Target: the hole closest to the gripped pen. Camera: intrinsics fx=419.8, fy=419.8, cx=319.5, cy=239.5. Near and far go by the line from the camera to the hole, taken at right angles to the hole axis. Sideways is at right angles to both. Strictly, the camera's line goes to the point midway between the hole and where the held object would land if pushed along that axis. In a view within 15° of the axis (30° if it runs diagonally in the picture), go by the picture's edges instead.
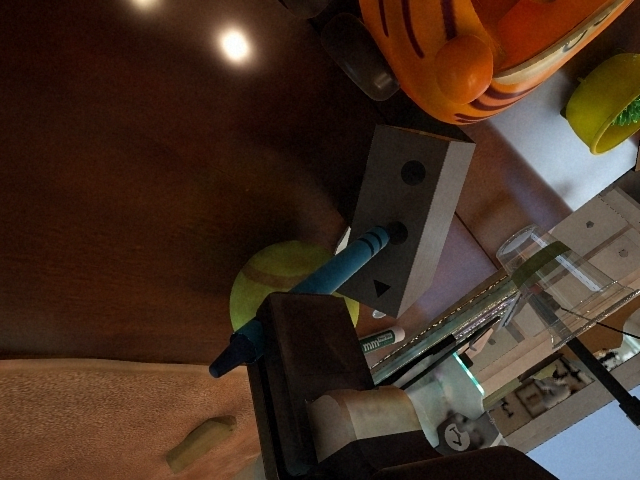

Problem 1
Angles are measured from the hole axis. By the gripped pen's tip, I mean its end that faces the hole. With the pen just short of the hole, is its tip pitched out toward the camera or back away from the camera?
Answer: Out toward the camera
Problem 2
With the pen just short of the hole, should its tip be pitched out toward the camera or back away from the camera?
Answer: Back away from the camera
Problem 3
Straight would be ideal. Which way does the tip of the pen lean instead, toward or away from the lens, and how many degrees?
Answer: Toward the lens, 7°
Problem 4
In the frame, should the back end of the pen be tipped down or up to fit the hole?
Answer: up
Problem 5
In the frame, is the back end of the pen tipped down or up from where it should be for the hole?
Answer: down
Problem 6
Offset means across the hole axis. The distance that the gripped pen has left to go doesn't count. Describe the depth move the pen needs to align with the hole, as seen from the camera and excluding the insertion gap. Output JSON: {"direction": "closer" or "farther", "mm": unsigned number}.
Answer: {"direction": "closer", "mm": 4.4}
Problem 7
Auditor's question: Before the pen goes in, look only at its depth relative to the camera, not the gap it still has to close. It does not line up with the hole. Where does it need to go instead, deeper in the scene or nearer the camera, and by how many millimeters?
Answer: Nearer the camera, 4.4 mm
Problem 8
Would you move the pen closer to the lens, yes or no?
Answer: Yes
